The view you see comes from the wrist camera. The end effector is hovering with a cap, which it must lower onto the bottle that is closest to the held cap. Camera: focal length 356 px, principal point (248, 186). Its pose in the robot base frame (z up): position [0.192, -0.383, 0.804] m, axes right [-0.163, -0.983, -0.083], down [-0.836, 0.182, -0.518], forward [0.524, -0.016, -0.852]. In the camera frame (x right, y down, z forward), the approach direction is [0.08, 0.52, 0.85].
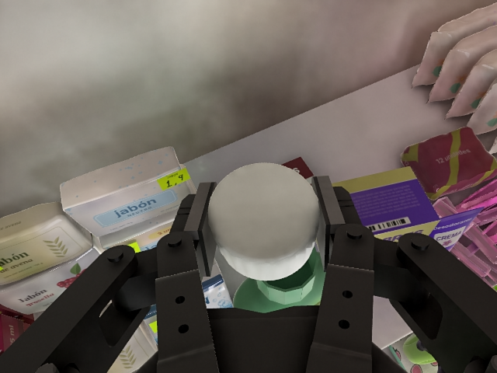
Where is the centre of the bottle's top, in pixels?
(285, 258)
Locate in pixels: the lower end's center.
(266, 234)
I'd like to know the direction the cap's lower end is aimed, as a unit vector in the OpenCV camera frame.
[0.08, 0.41, 0.91]
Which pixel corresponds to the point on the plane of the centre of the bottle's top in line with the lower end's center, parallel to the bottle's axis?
(269, 266)
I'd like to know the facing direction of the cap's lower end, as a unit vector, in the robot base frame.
[0.12, -0.01, -0.99]
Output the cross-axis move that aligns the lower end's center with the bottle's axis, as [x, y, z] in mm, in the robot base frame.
[2.6, -9.5, 0.0]
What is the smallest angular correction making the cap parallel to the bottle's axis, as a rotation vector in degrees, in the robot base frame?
[1, 7, 0]
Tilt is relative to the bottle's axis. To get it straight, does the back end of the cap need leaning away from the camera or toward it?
Away from the camera
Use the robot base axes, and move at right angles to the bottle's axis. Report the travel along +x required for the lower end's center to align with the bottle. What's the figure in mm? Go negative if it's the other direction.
2.6
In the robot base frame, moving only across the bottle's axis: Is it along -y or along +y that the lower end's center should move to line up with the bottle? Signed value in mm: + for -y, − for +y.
9.5
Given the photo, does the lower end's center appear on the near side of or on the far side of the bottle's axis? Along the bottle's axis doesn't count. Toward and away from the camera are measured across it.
near side
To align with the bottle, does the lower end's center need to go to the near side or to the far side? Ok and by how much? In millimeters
4.1 mm to the far side
